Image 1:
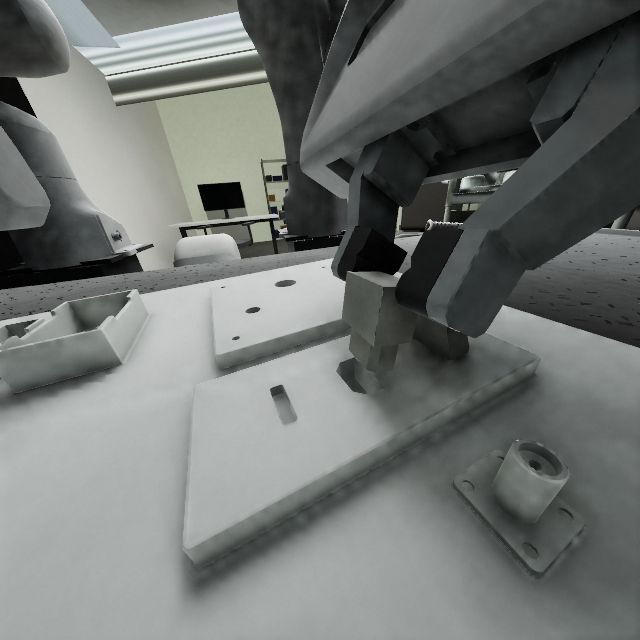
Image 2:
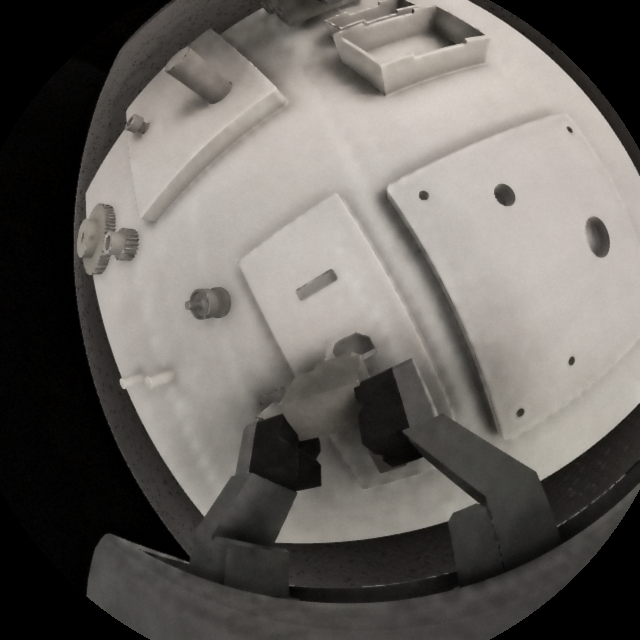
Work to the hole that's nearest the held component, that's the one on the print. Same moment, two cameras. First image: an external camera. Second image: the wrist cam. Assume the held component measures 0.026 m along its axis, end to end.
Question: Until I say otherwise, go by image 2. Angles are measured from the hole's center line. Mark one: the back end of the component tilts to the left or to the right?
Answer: right
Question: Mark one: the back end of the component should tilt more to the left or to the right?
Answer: left
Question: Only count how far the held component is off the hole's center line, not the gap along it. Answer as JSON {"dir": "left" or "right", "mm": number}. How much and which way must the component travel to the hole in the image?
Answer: {"dir": "right", "mm": 1.4}
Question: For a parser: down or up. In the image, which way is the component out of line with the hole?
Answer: down
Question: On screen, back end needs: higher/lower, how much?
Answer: Higher, 8°
